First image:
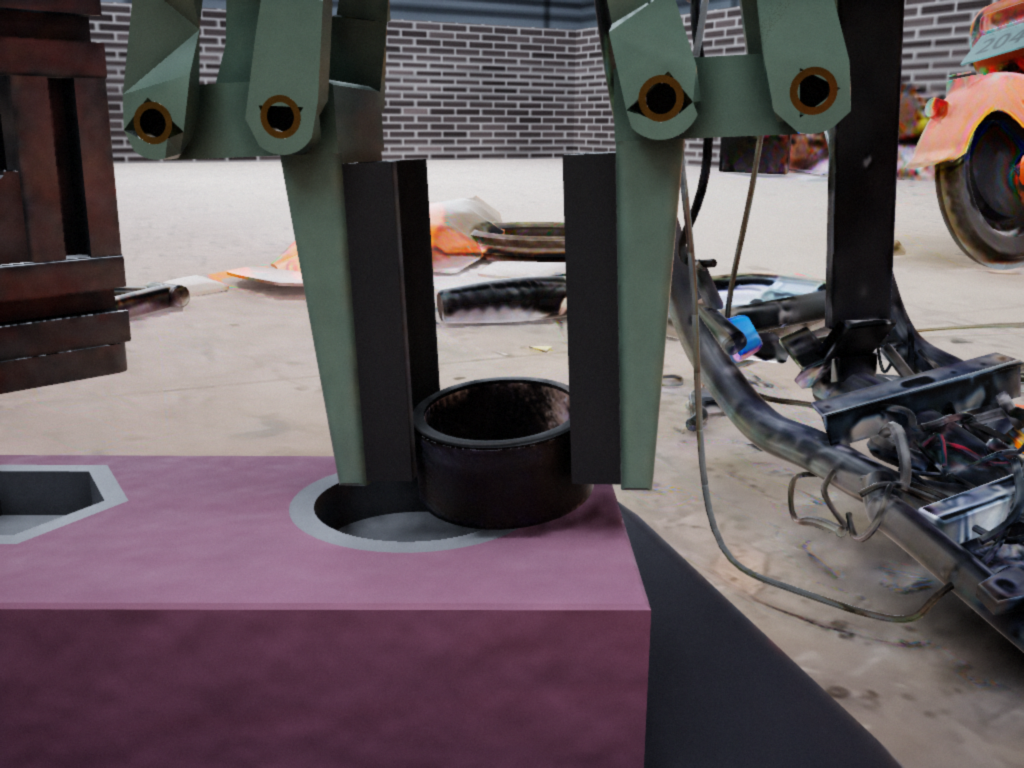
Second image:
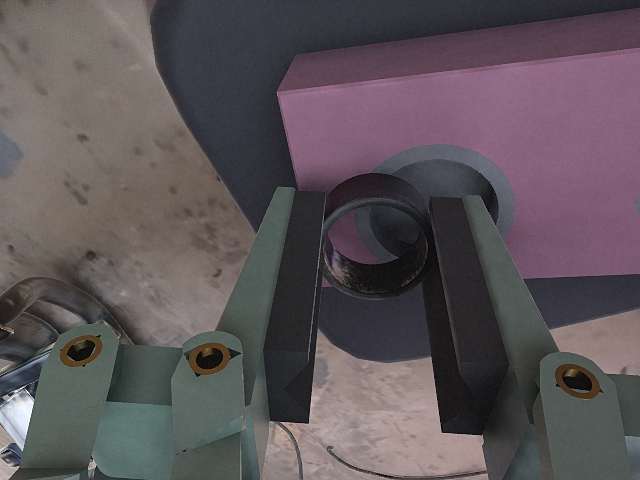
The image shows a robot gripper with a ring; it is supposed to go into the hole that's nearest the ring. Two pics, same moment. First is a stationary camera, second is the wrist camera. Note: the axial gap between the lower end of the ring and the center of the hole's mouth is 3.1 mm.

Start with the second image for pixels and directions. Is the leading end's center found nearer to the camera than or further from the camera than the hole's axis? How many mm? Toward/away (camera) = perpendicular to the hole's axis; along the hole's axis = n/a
further, 0.1 mm

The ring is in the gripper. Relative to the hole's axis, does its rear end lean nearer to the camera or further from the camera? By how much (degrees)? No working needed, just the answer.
nearer, 7 degrees

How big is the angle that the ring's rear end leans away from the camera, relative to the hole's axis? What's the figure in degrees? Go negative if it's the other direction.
-7

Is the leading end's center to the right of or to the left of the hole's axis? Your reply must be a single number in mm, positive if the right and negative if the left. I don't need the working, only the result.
-15.6

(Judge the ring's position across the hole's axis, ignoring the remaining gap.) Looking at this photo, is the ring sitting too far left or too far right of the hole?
It's sitting too far left.

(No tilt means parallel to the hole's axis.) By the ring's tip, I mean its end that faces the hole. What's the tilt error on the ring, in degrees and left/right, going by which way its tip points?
4° left

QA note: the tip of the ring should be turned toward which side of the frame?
Right
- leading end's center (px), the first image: (506, 486)
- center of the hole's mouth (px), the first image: (414, 501)
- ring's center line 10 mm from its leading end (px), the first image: (502, 432)
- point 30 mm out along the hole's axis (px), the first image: (411, 328)
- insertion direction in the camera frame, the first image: [-0.01, 0.97, 0.25]
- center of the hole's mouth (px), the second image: (432, 215)
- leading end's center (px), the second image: (373, 224)
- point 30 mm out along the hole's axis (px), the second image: (440, 293)
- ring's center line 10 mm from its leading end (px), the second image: (374, 243)
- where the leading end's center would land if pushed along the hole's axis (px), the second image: (373, 217)
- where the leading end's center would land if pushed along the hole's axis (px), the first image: (506, 503)
